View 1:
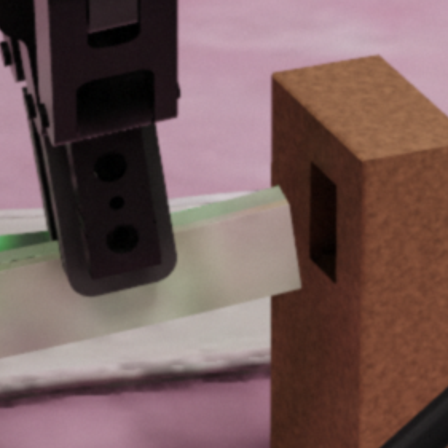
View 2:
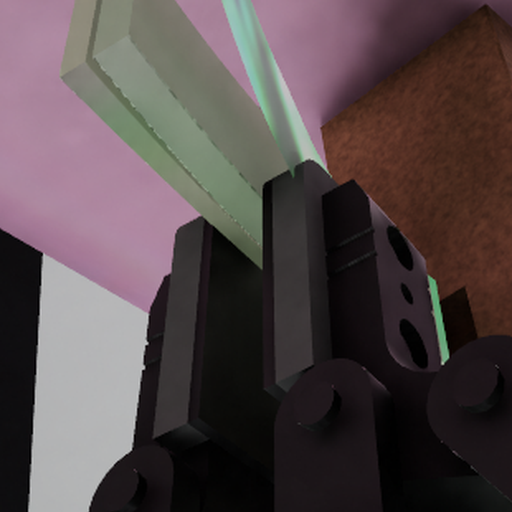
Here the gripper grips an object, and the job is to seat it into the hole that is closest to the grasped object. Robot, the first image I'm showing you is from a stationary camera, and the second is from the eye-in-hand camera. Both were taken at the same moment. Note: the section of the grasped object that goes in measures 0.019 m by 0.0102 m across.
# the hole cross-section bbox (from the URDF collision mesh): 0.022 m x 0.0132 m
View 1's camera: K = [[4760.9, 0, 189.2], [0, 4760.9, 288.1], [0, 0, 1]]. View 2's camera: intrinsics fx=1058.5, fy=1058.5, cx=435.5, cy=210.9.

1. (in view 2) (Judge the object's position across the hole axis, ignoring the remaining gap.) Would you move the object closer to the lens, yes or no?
Yes
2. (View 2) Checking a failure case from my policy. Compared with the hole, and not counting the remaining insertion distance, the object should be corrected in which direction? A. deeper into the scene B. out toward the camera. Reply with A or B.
B
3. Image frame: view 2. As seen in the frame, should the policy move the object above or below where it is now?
Below
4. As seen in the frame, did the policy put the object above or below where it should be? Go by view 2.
Above
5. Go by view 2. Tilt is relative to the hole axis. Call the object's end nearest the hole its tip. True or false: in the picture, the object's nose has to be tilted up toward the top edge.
True
